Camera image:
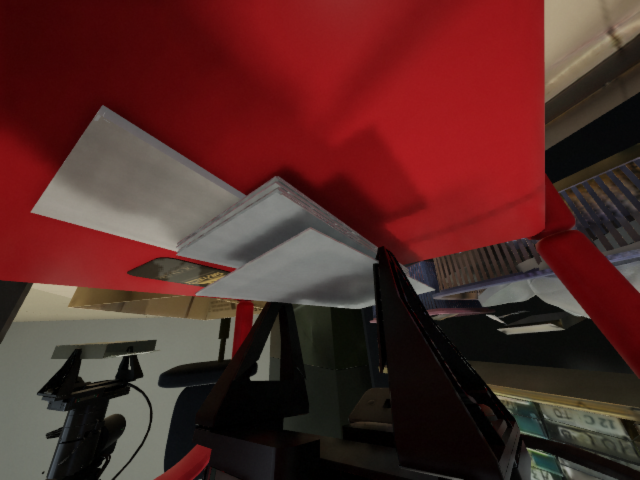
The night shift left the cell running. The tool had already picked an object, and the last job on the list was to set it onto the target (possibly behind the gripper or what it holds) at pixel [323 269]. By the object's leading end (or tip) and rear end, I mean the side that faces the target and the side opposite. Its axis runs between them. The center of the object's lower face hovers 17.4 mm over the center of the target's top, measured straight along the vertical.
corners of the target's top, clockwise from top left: [174, 256], [276, 193], [410, 277], [337, 291]
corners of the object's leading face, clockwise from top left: [194, 292], [310, 226], [435, 289], [359, 308]
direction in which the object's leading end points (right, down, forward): [-0.13, -0.88, 0.46]
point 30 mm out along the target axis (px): [326, 310]
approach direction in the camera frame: [-0.06, -0.90, 0.42]
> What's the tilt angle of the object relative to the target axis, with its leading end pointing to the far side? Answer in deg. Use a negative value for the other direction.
+2
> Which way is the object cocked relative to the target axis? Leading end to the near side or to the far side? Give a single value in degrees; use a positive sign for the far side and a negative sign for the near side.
+2
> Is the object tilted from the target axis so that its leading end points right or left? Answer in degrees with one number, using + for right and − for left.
-4
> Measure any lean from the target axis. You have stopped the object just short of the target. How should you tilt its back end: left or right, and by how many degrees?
Left, 4°
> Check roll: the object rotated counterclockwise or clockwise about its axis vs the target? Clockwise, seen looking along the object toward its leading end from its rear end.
counterclockwise
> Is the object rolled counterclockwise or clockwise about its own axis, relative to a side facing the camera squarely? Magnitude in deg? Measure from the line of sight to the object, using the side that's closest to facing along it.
counterclockwise, 30 degrees
